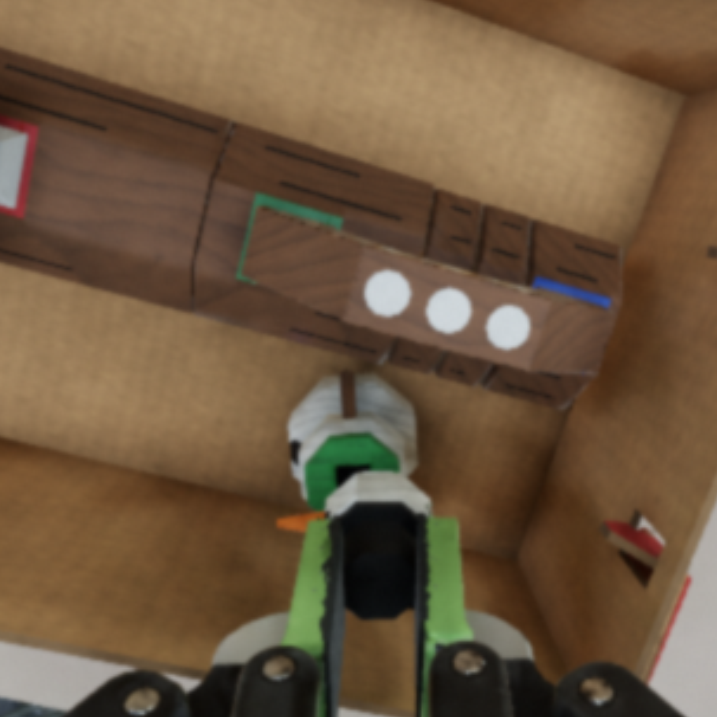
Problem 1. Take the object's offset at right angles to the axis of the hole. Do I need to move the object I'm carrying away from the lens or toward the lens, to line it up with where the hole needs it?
I need to move it away from the lens.
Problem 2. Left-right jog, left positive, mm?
6.3 mm
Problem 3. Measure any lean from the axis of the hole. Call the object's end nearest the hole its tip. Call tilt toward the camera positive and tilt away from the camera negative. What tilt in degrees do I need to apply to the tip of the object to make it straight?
-9°
